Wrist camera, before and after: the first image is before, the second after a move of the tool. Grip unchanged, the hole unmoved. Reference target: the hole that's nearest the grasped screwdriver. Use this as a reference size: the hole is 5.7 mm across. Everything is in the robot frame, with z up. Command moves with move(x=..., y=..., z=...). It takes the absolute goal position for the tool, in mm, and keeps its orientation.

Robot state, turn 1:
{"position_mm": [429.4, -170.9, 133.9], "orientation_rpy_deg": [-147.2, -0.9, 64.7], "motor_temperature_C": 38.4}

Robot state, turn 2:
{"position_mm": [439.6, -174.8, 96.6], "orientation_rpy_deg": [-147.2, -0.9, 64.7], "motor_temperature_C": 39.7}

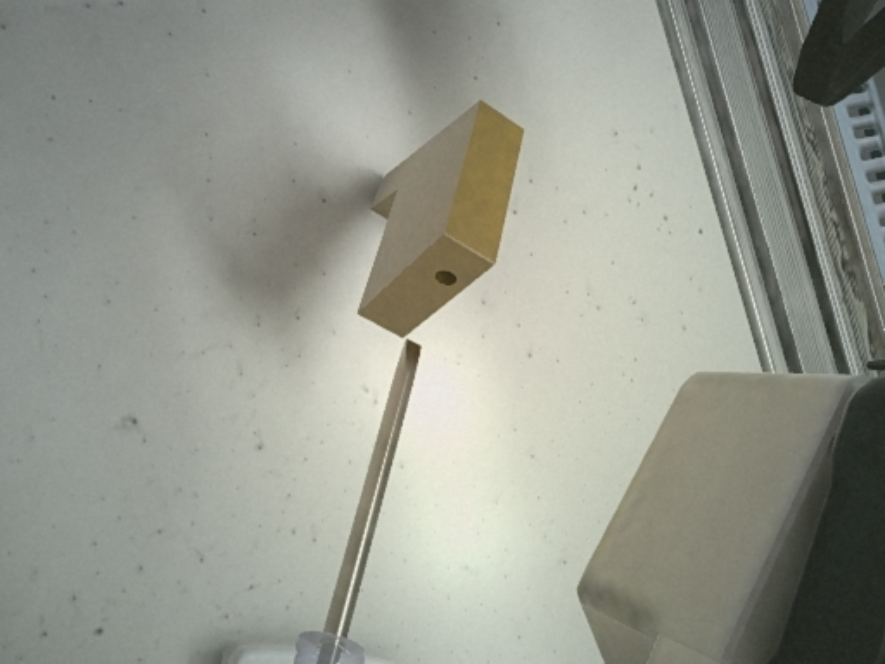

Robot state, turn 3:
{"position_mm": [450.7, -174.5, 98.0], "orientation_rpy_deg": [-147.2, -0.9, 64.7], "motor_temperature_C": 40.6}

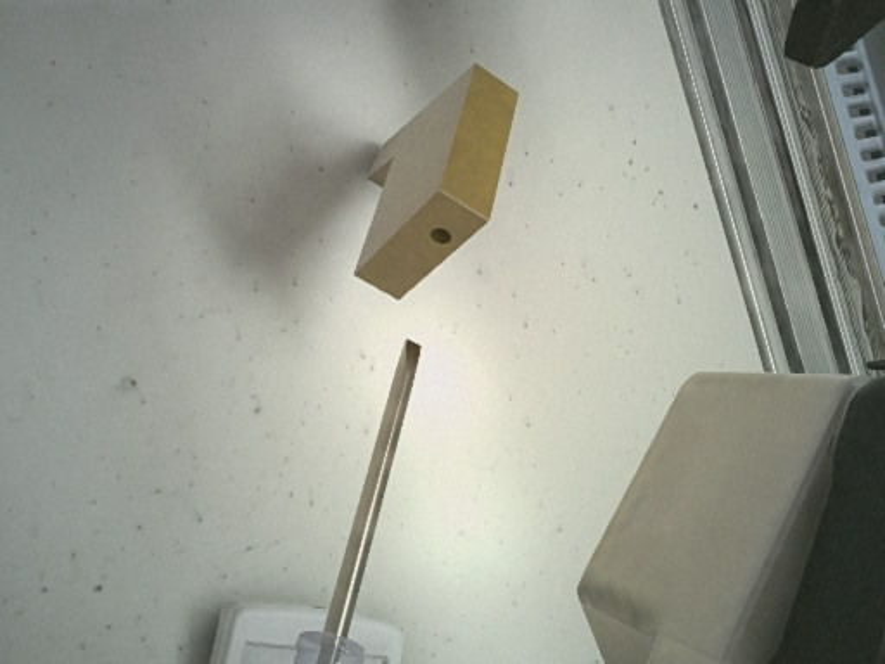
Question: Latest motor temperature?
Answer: 40.6 C

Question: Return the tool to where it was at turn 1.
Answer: move(x=429.4, y=-170.9, z=133.9)
